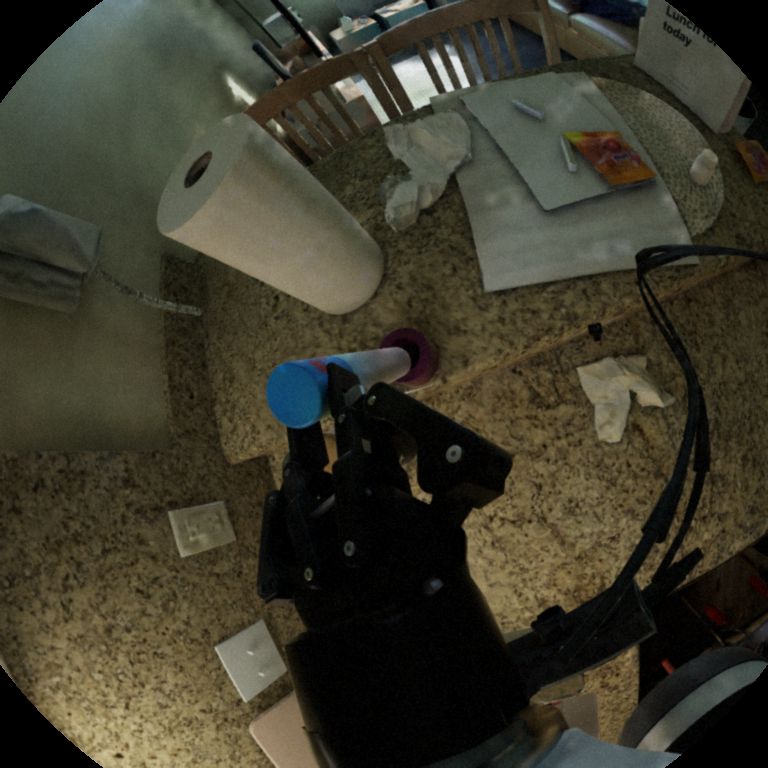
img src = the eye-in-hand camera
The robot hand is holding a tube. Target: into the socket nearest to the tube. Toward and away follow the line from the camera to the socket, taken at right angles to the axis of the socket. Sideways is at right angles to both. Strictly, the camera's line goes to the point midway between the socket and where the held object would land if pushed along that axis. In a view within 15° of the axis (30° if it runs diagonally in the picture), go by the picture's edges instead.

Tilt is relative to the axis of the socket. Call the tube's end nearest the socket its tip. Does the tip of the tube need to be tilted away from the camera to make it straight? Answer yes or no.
no
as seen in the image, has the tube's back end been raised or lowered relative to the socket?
it's been lowered.
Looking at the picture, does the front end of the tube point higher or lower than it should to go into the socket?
higher
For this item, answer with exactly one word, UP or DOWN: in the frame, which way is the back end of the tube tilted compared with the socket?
DOWN
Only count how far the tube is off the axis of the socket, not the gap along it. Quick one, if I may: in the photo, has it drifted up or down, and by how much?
Down, 11 mm
